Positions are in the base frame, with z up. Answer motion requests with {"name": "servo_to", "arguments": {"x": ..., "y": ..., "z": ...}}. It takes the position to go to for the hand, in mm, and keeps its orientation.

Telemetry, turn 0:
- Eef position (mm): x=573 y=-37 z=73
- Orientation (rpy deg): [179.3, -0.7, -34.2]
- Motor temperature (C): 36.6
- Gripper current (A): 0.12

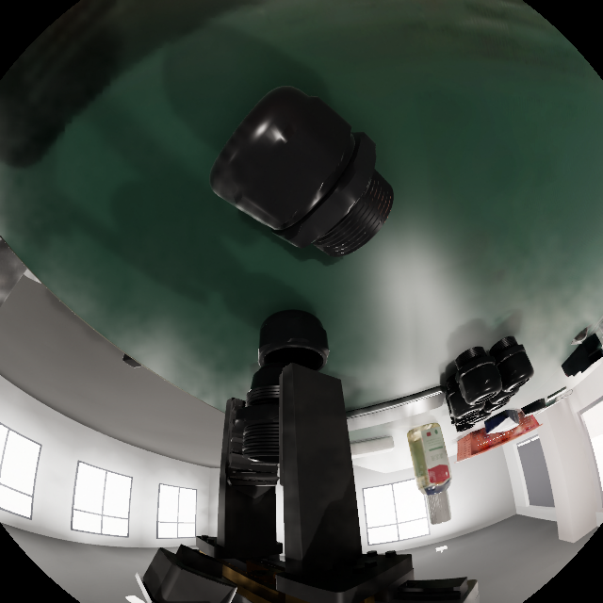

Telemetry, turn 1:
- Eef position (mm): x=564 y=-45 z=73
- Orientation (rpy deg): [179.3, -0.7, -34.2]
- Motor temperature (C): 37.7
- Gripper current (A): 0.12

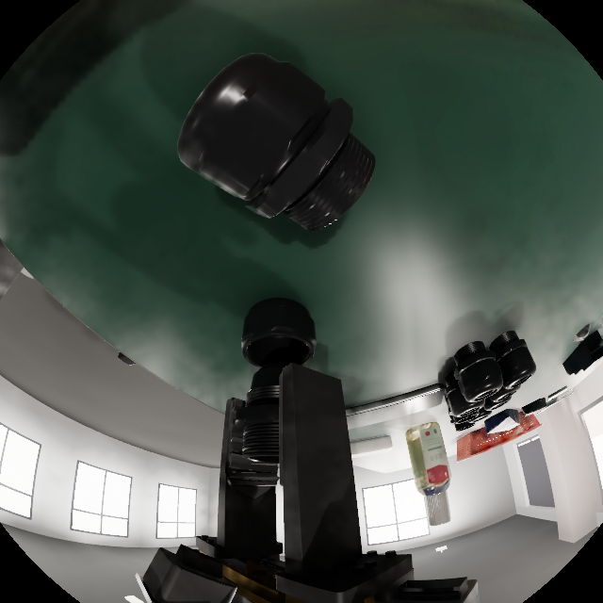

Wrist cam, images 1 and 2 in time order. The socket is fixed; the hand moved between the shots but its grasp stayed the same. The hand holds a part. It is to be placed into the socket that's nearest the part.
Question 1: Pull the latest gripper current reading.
0.12 A
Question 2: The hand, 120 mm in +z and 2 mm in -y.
{"name": "servo_to", "arguments": {"x": 564, "y": -47, "z": 193}}
